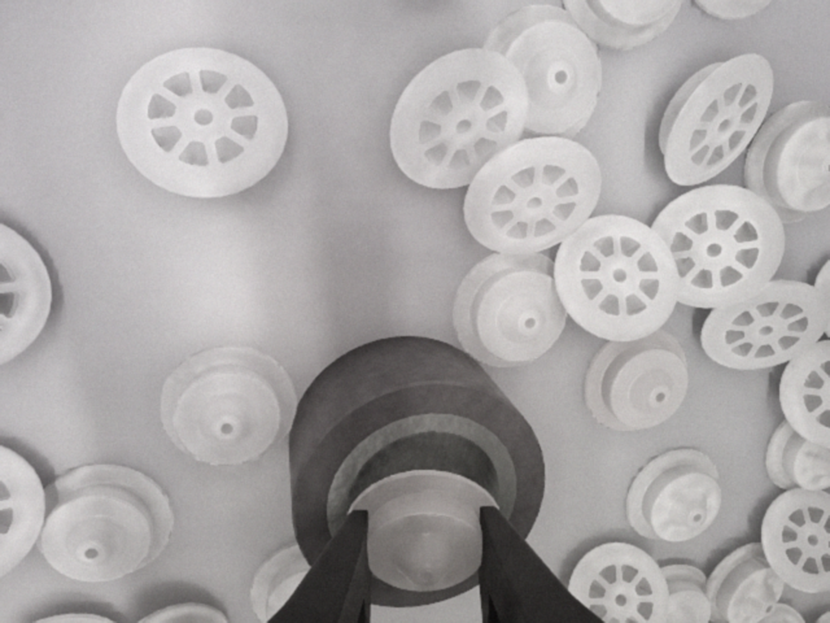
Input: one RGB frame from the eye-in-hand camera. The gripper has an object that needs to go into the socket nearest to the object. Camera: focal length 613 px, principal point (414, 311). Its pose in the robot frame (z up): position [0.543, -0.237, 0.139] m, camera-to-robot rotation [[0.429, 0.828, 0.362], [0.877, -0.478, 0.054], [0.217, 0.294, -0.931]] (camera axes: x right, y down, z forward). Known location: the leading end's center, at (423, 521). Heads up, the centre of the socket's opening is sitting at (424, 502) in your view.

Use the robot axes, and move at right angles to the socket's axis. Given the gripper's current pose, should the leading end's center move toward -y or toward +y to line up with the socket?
+y

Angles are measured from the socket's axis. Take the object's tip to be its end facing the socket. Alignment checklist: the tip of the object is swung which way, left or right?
right

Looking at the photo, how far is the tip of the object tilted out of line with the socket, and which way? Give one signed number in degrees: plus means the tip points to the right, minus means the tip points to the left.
15°

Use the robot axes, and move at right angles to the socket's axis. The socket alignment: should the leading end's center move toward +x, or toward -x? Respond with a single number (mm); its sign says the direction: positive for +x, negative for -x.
+2.4

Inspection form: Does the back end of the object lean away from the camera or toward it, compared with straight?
The back end leans 10° away from the camera.

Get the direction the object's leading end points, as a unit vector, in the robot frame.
[-0.13, 0.28, -0.95]

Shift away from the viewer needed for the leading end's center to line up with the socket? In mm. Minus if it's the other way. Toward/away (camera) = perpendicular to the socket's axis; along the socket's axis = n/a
+2.2

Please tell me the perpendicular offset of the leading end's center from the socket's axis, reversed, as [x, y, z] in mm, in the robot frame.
[2.4, 1.2, 0.0]

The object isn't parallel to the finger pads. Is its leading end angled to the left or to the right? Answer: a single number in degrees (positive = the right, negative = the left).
0

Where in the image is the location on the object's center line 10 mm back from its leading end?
(425, 568)

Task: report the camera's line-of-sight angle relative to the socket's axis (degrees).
37°

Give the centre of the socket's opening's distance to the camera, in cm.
12.7 cm

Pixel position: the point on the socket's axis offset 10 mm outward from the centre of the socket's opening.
(437, 533)

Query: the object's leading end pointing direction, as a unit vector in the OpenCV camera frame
[-0.02, -0.52, 0.85]

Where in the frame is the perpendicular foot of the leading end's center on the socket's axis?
(434, 526)

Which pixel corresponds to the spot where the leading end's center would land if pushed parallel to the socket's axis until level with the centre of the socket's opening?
(414, 496)

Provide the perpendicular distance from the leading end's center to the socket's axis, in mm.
2.7 mm

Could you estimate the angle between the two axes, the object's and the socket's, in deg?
18°
